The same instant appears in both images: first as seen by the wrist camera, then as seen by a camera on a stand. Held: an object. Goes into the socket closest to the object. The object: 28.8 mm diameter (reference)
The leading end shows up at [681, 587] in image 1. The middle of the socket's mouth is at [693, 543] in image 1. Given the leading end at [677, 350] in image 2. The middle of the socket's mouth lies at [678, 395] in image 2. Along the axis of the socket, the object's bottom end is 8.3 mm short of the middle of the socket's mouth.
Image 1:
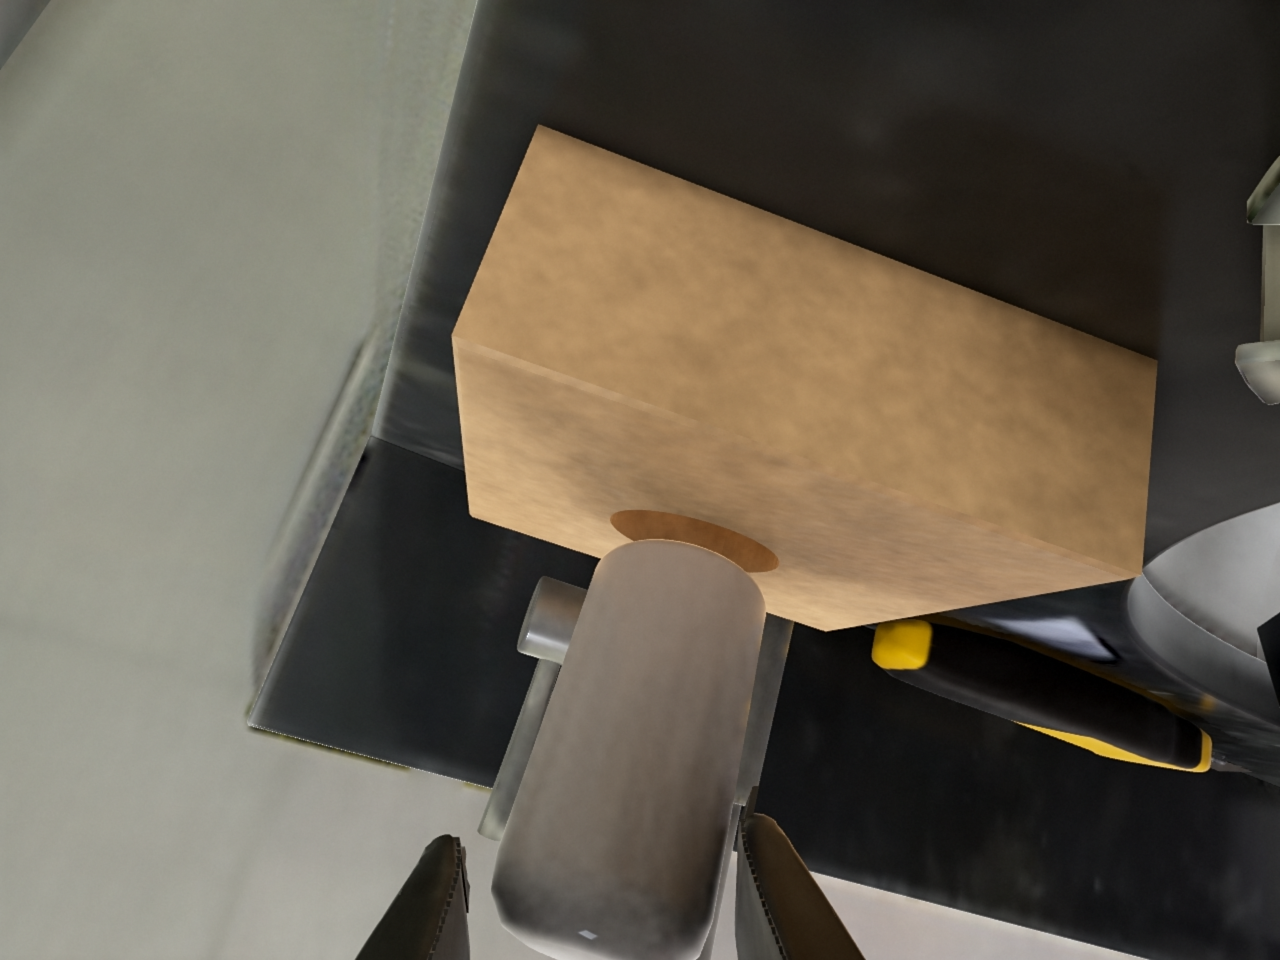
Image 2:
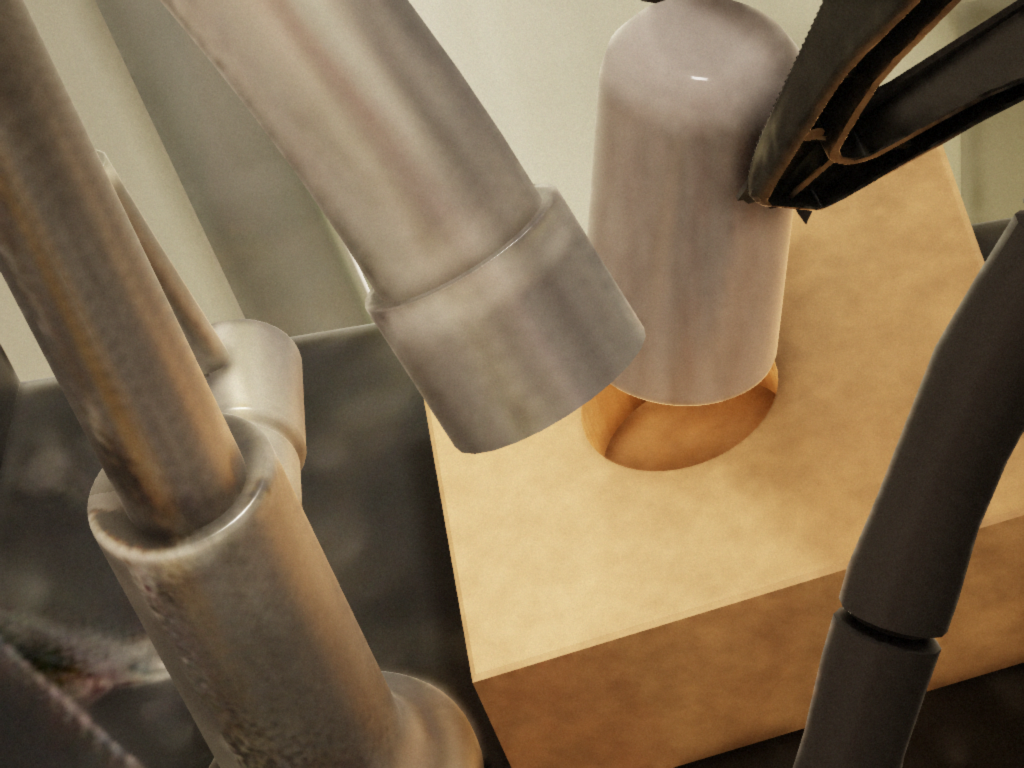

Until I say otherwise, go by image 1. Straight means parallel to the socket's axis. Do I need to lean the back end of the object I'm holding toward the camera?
No.
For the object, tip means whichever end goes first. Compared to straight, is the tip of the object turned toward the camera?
No
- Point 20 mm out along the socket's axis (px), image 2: [643, 300]
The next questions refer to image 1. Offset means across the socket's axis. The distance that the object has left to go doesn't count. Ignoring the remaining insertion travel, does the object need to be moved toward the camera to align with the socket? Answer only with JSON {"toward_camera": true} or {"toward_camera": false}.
{"toward_camera": false}
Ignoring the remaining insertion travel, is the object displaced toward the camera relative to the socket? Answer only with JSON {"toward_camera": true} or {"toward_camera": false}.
{"toward_camera": true}
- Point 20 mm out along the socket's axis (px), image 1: [662, 657]
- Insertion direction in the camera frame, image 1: [0.27, -0.91, 0.31]
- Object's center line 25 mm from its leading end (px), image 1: [643, 729]
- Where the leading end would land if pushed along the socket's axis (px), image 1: [693, 540]
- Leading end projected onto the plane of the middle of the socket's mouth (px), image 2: [691, 389]
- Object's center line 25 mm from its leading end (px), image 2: [690, 210]
